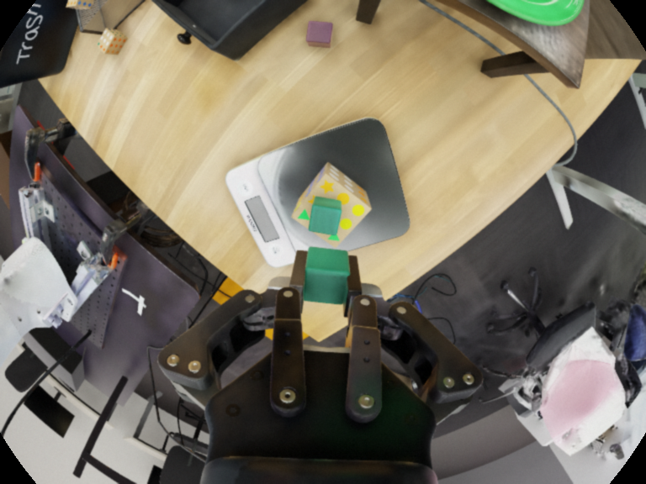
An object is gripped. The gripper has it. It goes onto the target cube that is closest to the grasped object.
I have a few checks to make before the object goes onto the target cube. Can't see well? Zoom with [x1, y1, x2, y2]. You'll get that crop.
[270, 190, 390, 310]
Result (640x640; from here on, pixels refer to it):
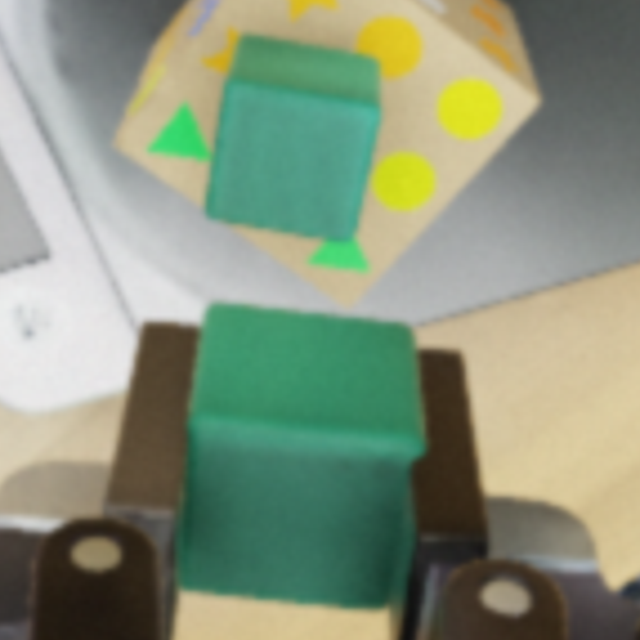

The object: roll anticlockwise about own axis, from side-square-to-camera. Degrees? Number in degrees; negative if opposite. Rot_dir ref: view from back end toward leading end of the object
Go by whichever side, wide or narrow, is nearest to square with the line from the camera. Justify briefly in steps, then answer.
Across its leading end, its midline runs from [196, 381] to [399, 404]
Square to the camera, that would run from [196, 389] to [400, 395]
So it's rolled about 6° clockwise
Answer: -6

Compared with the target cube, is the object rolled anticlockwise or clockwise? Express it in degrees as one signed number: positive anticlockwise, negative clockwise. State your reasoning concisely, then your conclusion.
Across its leading end, its midline runs from [196, 381] to [399, 404]
Matched to the target cube, that would run from [197, 377] to [398, 408]
So it's rolled about 3° anticlockwise
Answer: +3

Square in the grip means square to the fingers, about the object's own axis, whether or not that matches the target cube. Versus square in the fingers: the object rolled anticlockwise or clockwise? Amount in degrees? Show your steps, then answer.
Across its leading end, its midline runs from [196, 381] to [399, 404]
Square in the fingers, that would run from [196, 384] to [400, 401]
So it's rolled about 2° clockwise
Answer: Clockwise, 2°

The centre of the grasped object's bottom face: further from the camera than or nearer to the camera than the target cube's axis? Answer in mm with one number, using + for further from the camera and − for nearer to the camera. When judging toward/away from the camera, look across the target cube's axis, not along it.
+3.8

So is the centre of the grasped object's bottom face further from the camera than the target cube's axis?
Yes
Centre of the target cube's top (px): [290, 166]
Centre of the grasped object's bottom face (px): [298, 392]
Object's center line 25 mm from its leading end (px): [294, 522]
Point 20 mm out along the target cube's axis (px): [284, 221]
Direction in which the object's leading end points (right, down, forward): [0.03, -0.50, 0.86]
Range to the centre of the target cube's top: 22.2 cm
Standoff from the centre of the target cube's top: 59.5 mm
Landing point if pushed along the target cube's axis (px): [314, 190]
